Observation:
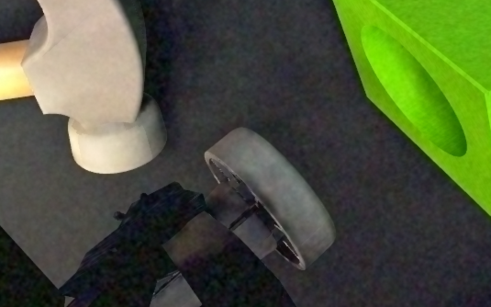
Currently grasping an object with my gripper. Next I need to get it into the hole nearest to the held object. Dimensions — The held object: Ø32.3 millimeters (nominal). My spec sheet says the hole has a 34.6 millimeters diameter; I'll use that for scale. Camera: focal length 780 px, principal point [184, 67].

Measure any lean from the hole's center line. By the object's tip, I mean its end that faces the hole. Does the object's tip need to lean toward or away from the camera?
It needs to lean toward the camera.
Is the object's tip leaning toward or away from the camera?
It's leaning away from the camera.
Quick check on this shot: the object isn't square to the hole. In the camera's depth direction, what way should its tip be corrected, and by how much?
Toward the camera, 7°
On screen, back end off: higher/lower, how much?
Lower, 5°
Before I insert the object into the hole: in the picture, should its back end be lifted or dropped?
Lifted
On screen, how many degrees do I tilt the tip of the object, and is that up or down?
5°, down
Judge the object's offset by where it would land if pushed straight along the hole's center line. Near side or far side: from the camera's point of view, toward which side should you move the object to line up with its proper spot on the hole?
Near side
